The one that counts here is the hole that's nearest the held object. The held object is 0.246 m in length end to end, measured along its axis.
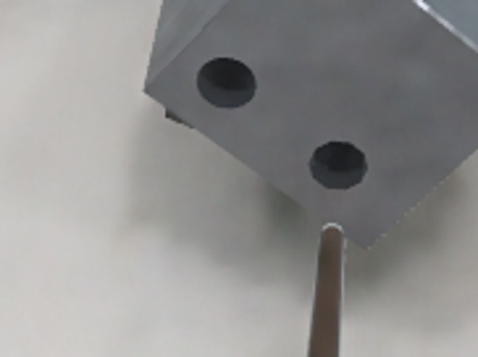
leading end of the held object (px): (332, 231)
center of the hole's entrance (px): (338, 165)
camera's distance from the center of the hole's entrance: 34.8 cm
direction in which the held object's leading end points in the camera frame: [-0.04, -0.71, 0.71]
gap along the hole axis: 20.7 mm
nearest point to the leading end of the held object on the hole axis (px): (331, 240)
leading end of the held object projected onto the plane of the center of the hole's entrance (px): (338, 156)
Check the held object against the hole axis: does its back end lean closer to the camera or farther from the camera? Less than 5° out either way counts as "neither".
neither
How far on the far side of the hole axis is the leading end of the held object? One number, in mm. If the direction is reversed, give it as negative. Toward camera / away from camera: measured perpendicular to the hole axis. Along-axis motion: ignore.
-1.9
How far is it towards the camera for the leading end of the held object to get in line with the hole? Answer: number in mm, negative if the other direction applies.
-1.9
